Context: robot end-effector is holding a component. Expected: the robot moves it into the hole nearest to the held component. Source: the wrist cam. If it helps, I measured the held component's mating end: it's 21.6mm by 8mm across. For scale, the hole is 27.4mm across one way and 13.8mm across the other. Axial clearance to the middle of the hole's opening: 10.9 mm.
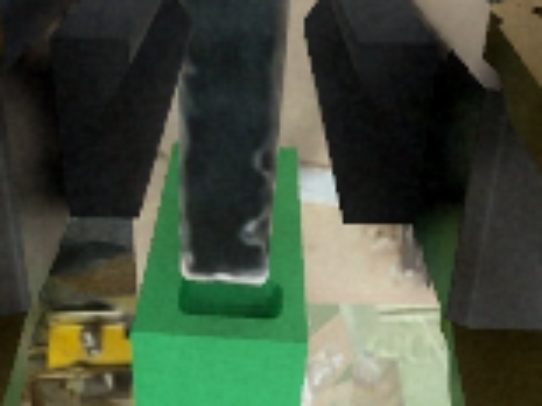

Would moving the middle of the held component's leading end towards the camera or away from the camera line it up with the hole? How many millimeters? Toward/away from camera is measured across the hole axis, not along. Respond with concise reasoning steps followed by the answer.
Leading end at (224, 275), hole at (230, 297)
Gap along the axis ≈ 10.9 mm
Pushed straight in, it lands at (223, 306)
Its miss has a component of 9.9 px towards the camera
Scale that way ≈ 2.88 px/mm
Offset = 9.9 / 2.88 = 3.4 mm
=> away, 3.4 mm

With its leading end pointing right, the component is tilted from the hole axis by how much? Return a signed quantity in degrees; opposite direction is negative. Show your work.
Leading end at (224, 275)
50 mm back along its center line: (229, 105)
If it were straight, that would be at (231, 101)
The difference has a component of 2.3 px left
At about 4.72 px/mm, that's 2.3 / 4.72 = 0.5 mm
Its tail end leans asin(0.5 / 50) = 1° that way, so its leading end points right
=> 1
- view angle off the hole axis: 44 deg
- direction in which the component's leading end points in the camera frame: [-0.02, 0.85, 0.53]
